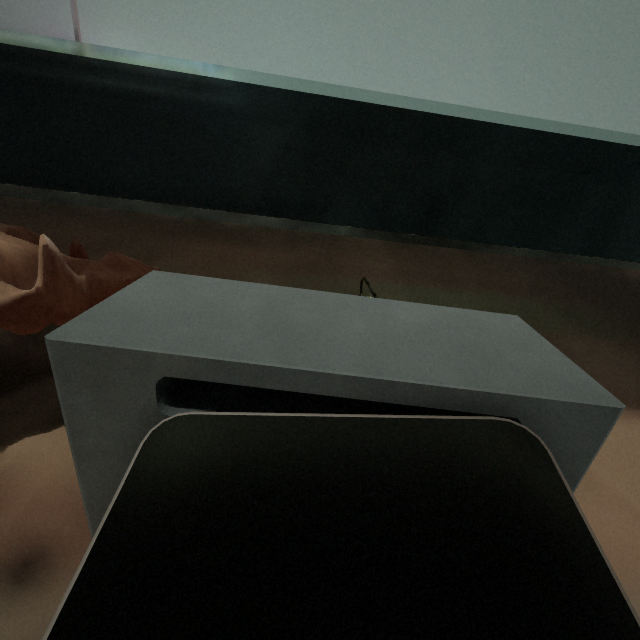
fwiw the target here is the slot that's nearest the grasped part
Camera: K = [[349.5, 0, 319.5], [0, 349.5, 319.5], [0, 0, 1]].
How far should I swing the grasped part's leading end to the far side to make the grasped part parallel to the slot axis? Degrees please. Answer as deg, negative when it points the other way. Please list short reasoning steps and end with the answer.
Leading end at (339, 422)
20 mm back along its center line: (340, 528)
If it were straight, that would be at (342, 512)
The difference has a component of 20.1 px to the far side
At about 4.38 px/mm, that's 20.1 / 4.38 = 4.6 mm
Its rear end leans asin(4.6 / 20) = 13° that way, so its leading end points to the near side
Answer: +13
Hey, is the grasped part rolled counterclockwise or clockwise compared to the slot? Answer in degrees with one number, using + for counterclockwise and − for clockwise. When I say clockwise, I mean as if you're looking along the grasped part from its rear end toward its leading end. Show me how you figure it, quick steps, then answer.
Across its leading end, its midline runs from (177, 419) to (509, 425)
Matched to the slot, that would run from (172, 405) to (501, 438)
So it's rolled about 8° counterclockwise
Answer: +8
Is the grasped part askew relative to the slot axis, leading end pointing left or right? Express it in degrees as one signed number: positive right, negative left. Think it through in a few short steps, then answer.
Leading end at (339, 422)
20 mm back along its center line: (340, 528)
If it were straight, that would be at (342, 512)
The difference has a component of 2.4 px left
At about 6.5 px/mm, that's 2.4 / 6.5 = 0.4 mm
Its rear end leans asin(0.4 / 20) = 1° that way, so its leading end points right
Answer: +1
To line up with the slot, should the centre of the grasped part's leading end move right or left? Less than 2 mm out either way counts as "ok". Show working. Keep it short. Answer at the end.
Leading end at (339, 422), slot at (339, 417)
Gap along the axis ≈ 1.5 mm
Pushed straight in, it lands at (339, 417)
Its miss has a component of 0.4 px right
Scale that way ≈ 4.84 px/mm
Offset = 0.4 / 4.84 = 0.1 mm
Answer: ok
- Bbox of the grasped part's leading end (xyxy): [171, 406, 516, 437]
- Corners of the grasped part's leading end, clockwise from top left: (171, 406), (516, 412), (503, 437), (182, 431)
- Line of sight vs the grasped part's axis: 54°
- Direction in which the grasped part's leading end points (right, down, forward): [0.04, -0.61, 0.79]
